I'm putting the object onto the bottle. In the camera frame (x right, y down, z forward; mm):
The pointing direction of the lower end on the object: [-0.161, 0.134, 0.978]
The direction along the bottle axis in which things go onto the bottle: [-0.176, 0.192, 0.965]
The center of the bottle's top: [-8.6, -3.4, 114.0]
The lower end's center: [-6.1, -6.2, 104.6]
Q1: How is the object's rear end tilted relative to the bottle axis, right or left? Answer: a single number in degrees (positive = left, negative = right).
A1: 1
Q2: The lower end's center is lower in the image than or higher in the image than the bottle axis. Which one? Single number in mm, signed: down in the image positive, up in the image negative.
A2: -0.9
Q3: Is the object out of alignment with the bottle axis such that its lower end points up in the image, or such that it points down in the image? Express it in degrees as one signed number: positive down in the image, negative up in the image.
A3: -3
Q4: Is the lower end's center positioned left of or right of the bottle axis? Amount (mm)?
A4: right, 0.7 mm
